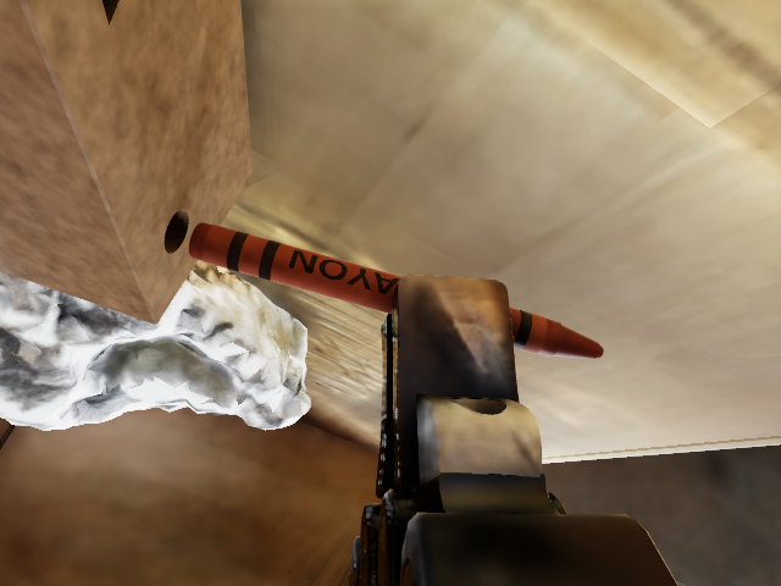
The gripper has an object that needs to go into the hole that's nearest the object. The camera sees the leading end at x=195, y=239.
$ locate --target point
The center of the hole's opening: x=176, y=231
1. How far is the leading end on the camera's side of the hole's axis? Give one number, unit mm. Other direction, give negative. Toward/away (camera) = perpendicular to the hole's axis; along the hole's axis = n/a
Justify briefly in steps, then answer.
Leading end at x=195, y=239, hole at x=176, y=231
Gap along the axis ≈ 4.1 mm
Pushed straight in, it lands at x=176, y=233
Its miss has a component of 0.2 px away from the camera
Scale that way ≈ 2.17 px/mm
Offset = 0.2 / 2.17 = 0.1 mm
Answer: -0.1
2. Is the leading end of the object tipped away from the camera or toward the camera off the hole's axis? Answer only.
Toward
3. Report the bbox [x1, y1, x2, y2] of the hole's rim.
[164, 209, 188, 253]
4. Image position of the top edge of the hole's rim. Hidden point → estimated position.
x=184, y=209
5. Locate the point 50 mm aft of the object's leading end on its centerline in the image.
x=434, y=306
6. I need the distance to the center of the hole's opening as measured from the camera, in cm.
11.7 cm
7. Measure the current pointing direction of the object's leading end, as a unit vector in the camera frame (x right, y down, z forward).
[-0.96, -0.27, -0.04]
